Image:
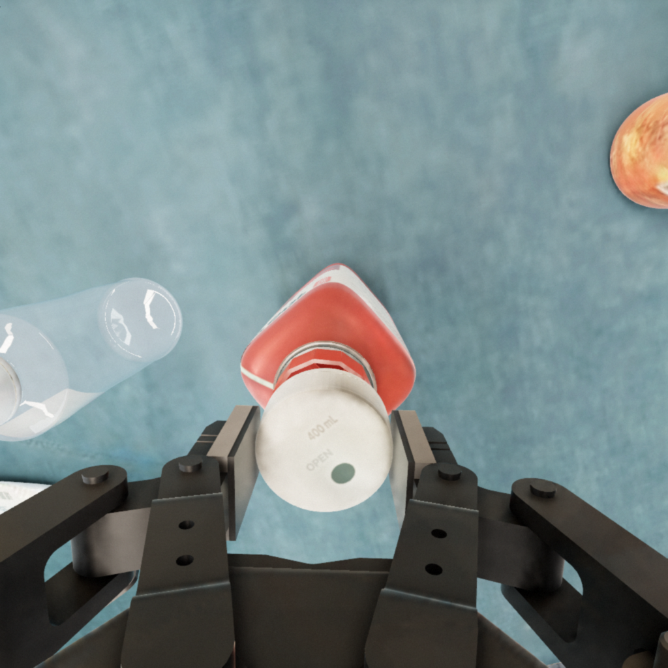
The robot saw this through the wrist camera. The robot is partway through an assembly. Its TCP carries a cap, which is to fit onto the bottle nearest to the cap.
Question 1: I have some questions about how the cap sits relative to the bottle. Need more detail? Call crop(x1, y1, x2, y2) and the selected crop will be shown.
crop(200, 290, 410, 500)
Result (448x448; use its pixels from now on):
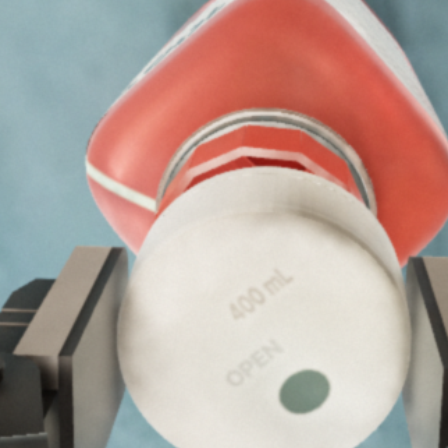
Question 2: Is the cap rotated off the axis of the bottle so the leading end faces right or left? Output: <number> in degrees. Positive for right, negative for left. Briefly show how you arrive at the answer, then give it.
Leading end at (267, 292)
10 mm back along its center line: (265, 323)
If it were straight, that would be at (265, 319)
The difference has a component of 1.0 px right
At about 7.06 px/mm, that's 1.0 / 7.06 = 0.1 mm
Its back end leans asin(0.1 / 10) = 1° that way, so its leading end points left
Answer: -1
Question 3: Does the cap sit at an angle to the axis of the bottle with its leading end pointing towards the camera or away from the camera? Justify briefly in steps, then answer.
If it were straight, the cap would be seen about 22° from end-on
It's seen about 26° from end-on
Its back end leans 26 - 22 = 4° away from the camera, so its leading end points towards the camera
Answer: towards
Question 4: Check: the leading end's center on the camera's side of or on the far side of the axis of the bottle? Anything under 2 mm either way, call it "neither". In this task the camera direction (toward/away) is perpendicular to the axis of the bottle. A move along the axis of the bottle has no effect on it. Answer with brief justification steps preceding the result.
Leading end at (267, 292), bottle at (260, 253)
Gap along the axis ≈ 7.5 mm
Pushed straight on, it lands at (269, 274)
Its miss has a component of 19.1 px away from the camera
Scale that way ≈ 6.04 px/mm
Offset = 19.1 / 6.04 = 3.2 mm
Answer: far side
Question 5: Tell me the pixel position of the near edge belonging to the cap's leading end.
(282, 166)
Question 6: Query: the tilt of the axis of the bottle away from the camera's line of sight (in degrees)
21°
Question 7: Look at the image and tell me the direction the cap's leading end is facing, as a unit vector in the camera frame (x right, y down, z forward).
[0.02, -0.27, 0.96]
